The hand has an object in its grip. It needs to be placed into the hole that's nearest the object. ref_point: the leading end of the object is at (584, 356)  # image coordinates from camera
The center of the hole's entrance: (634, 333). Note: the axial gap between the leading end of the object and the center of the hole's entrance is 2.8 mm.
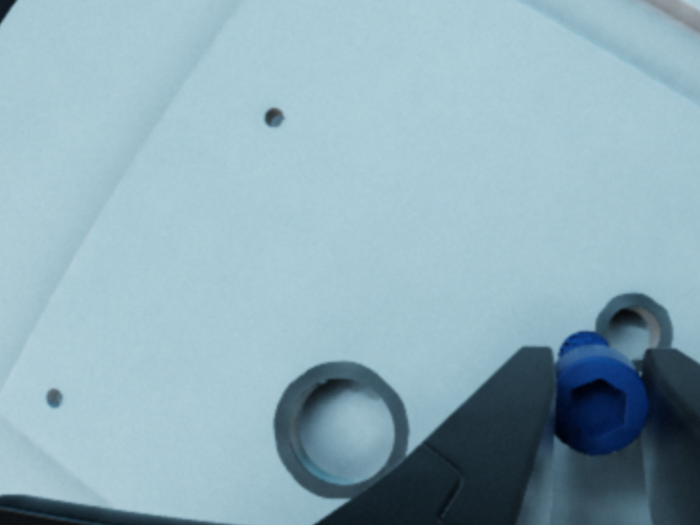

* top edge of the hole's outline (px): (634, 305)
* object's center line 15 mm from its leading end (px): (591, 378)
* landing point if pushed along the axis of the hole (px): (582, 356)
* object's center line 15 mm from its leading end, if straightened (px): (597, 355)
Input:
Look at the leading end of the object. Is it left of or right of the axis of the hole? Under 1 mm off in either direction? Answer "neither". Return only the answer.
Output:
left
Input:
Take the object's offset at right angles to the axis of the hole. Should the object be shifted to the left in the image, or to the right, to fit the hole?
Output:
It should be shifted to the right.
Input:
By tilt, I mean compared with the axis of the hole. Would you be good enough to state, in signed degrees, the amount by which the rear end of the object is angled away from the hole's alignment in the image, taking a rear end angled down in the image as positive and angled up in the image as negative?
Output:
+12.2°
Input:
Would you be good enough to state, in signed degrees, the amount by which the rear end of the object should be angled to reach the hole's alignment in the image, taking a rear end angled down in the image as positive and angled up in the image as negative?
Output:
-12.2°
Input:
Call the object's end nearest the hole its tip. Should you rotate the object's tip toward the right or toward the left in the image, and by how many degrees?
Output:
Toward the left, 3.1°
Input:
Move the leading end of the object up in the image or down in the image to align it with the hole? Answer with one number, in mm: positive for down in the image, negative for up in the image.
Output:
-3.6
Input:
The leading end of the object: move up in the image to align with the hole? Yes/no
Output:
yes
